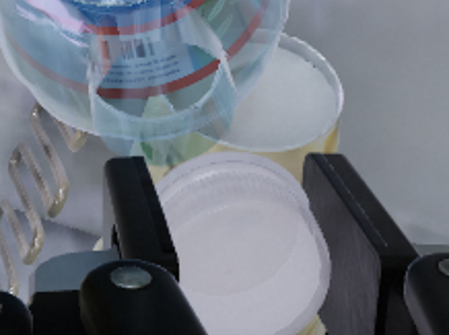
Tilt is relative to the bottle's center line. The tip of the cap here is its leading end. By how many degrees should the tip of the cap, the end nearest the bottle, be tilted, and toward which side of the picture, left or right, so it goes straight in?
2.1° to the right

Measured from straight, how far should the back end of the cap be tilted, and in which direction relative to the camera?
6.7°, away from the camera

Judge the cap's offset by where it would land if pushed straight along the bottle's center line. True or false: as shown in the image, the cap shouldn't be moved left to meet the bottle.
False

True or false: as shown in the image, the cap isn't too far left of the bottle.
True

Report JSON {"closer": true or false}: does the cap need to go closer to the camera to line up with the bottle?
{"closer": true}

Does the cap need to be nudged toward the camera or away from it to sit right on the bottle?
Toward it

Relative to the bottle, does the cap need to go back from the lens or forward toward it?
Forward toward the lens, 16 mm.
